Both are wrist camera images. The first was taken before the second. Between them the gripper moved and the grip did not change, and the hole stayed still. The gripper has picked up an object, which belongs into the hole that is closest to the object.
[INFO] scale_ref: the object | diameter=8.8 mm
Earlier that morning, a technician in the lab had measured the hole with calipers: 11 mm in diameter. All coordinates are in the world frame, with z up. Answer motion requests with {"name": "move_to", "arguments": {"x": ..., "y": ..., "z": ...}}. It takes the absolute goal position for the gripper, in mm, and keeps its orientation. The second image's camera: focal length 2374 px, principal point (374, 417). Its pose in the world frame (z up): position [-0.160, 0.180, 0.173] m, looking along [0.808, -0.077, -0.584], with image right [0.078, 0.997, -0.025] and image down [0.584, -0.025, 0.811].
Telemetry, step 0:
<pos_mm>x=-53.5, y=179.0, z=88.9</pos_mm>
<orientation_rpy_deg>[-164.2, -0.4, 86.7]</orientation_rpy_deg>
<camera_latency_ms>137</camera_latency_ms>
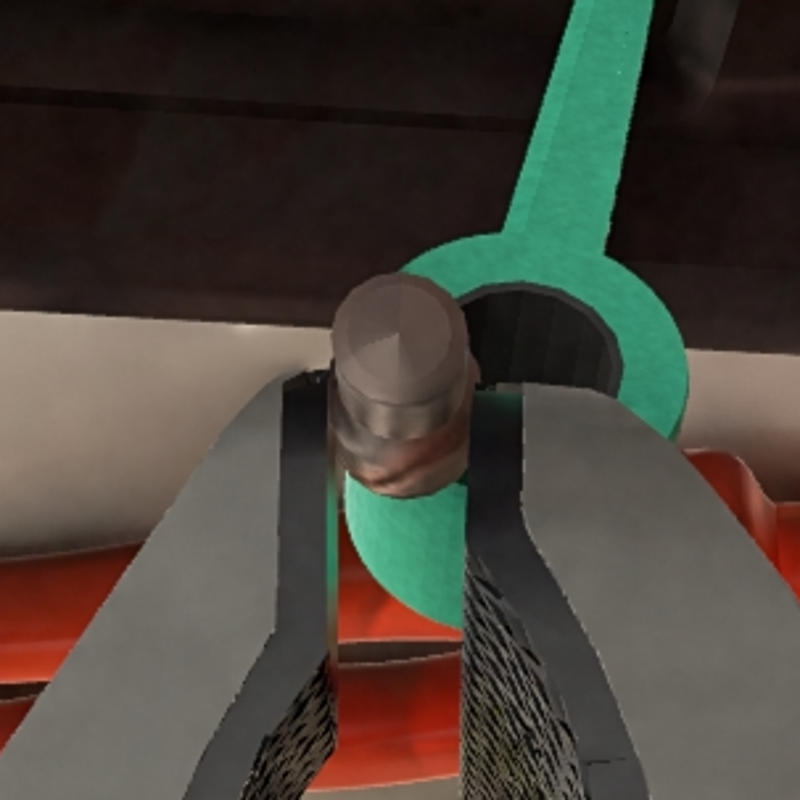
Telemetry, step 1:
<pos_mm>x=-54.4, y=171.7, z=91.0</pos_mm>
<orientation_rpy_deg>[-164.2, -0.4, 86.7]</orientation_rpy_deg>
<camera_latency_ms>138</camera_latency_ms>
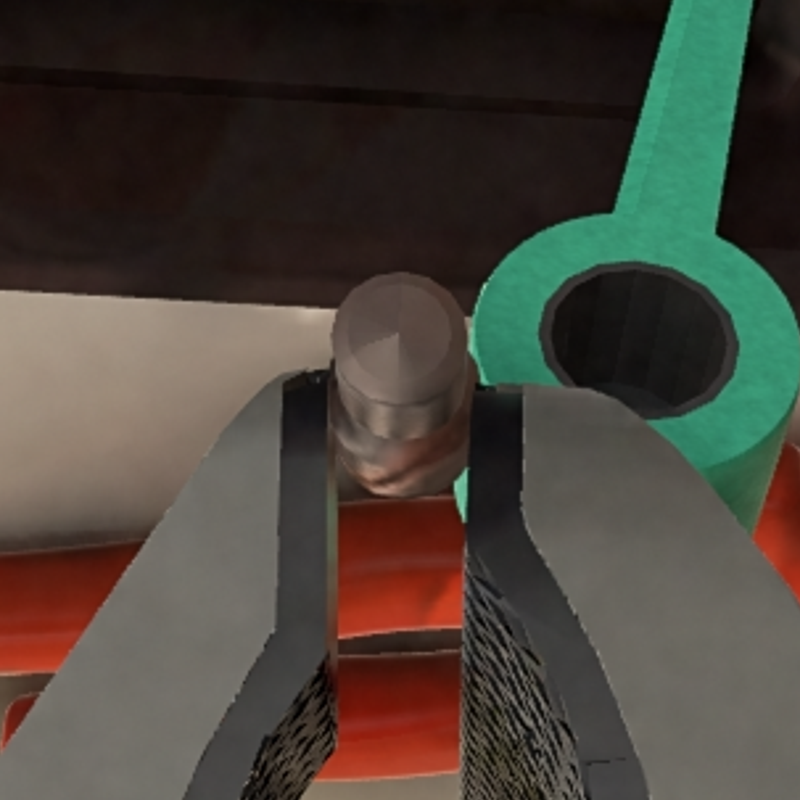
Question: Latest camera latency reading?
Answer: 138 ms
